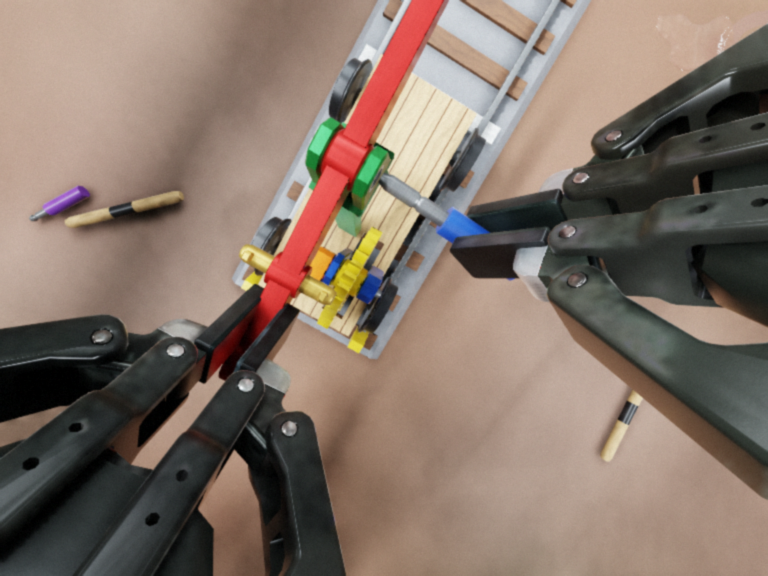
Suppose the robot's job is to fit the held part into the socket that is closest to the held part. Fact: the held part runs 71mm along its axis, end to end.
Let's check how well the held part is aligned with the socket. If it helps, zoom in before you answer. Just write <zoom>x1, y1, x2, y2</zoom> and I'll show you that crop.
<zoom>360, 130, 460, 230</zoom>
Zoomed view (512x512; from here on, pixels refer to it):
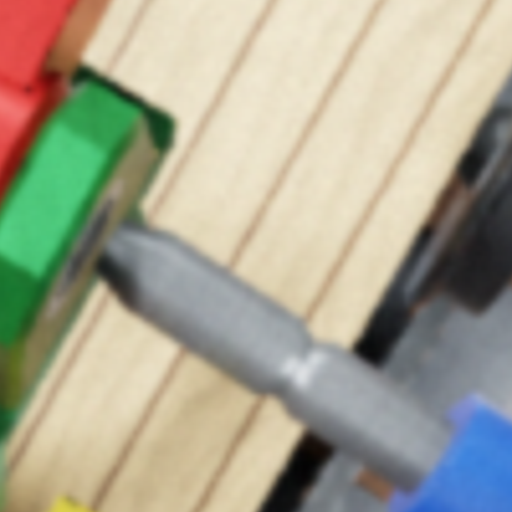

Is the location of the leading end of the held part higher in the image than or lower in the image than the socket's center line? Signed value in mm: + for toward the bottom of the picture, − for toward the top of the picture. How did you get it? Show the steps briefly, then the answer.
Leading end at (106, 242), socket at (83, 248)
Gap along the axis ≈ 1.2 mm
Pushed straight in, it lands at (93, 234)
Its miss has a component of 16.2 px toward the top of the picture
Scale that way ≈ 13.21 px/mm
Offset = 16.2 / 13.21 = 1.2 mm
Answer: -1.2
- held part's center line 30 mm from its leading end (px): (416, 449)
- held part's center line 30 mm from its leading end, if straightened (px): (431, 435)
